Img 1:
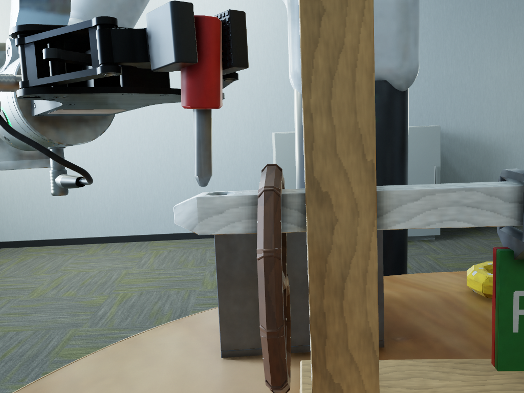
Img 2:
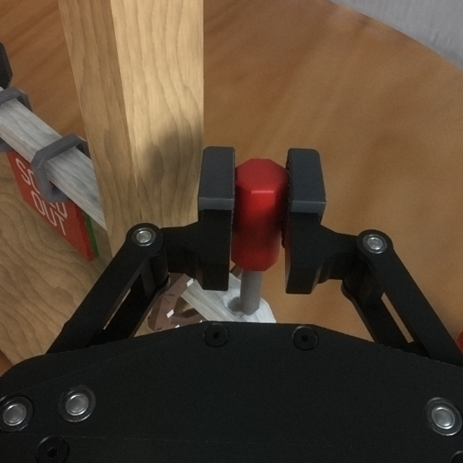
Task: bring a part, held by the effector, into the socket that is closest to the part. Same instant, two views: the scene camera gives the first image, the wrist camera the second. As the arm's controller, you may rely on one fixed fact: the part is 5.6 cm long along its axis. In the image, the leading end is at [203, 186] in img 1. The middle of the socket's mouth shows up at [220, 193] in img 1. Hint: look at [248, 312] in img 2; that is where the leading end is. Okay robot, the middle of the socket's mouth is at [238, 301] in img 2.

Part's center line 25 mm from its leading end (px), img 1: [202, 113]
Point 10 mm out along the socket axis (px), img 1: [218, 164]
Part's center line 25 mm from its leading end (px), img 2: [253, 259]
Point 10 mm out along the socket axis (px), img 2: [239, 283]
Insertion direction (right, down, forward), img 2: [-0.04, 0.65, 0.76]
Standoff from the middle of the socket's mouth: 2 mm
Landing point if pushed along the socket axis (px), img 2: [248, 317]
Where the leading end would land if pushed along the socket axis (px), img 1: [203, 193]
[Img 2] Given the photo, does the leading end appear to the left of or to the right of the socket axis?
Right
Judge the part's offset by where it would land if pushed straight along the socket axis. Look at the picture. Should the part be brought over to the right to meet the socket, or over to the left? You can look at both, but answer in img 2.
left
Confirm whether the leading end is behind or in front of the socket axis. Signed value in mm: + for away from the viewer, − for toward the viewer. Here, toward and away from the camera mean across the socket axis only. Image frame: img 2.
-5
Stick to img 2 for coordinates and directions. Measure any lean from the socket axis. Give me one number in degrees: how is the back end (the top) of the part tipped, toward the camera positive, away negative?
-4°
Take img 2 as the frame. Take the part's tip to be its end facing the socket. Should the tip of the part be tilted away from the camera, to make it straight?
Yes
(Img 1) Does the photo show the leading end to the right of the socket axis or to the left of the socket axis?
Left
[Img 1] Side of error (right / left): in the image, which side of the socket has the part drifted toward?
Left
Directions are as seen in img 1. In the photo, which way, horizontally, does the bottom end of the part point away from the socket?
Left
